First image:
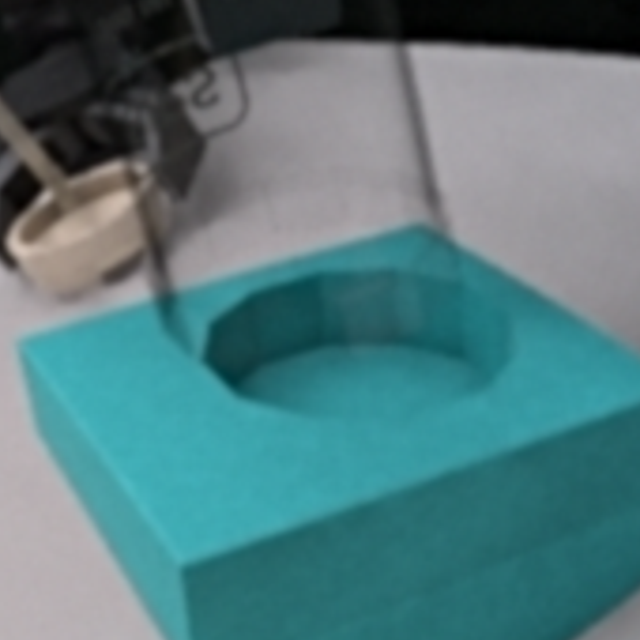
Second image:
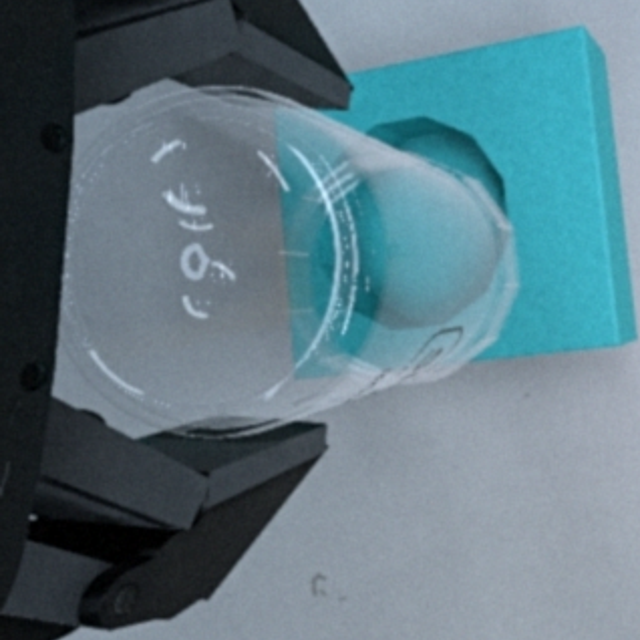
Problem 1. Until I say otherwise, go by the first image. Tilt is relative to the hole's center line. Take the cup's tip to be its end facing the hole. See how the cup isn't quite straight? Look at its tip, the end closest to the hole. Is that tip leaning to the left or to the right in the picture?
Right
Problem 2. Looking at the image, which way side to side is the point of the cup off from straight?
Right
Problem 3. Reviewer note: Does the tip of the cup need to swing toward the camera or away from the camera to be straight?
The tip needs to swing 2° toward the camera.
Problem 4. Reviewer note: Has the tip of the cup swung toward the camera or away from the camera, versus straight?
The tip has swung 2° away from the camera.
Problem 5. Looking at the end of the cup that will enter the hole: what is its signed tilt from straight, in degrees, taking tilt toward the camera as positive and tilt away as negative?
-2°
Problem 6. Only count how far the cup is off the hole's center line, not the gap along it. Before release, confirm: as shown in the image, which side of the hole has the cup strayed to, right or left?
Left
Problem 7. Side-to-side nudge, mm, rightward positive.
10.9 mm
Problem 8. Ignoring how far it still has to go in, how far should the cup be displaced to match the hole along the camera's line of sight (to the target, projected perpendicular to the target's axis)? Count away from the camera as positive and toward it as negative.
-14.0 mm
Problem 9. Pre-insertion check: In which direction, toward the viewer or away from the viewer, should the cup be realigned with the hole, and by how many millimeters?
Toward the viewer, 14.0 mm
